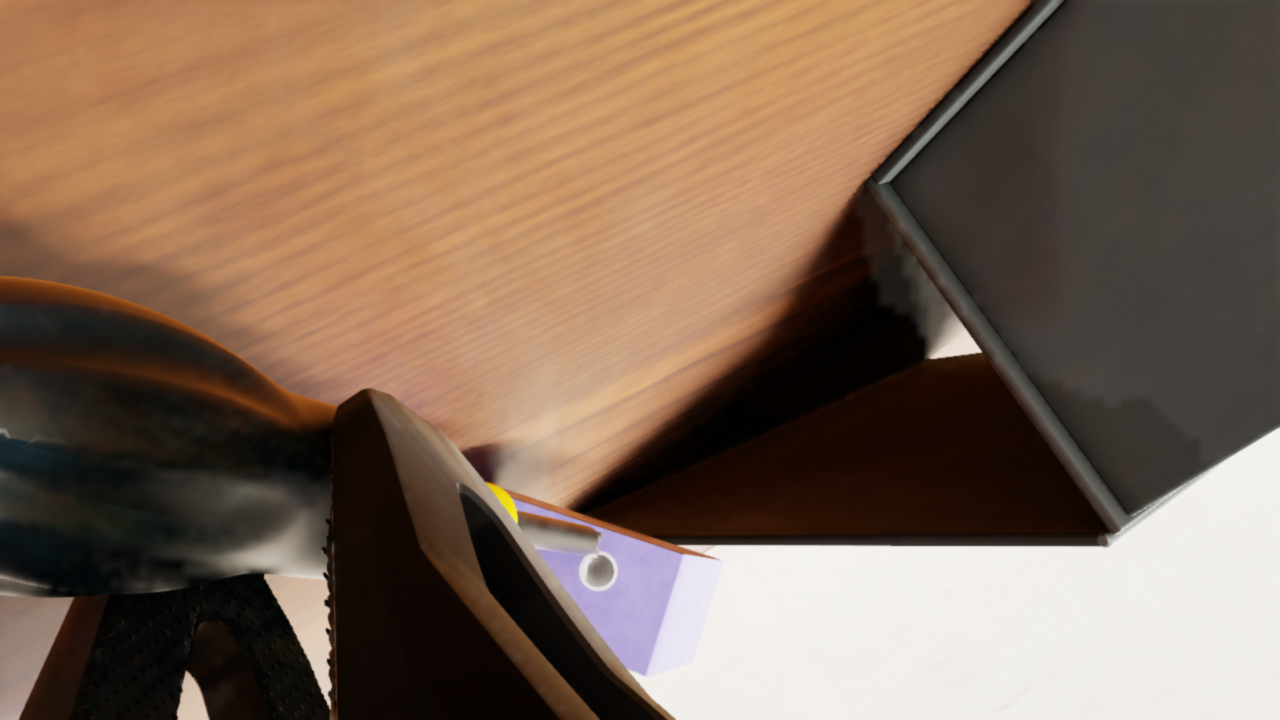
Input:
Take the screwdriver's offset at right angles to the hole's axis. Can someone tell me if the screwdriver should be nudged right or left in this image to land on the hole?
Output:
It should be nudged left.
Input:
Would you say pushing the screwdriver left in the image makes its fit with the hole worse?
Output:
No
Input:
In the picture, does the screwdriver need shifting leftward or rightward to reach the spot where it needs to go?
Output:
It needs shifting leftward.
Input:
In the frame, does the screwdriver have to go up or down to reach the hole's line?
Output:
It has to go down in the frame.
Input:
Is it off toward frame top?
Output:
Yes
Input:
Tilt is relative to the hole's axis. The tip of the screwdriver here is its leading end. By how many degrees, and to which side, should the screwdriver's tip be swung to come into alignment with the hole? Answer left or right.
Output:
5 degrees, left
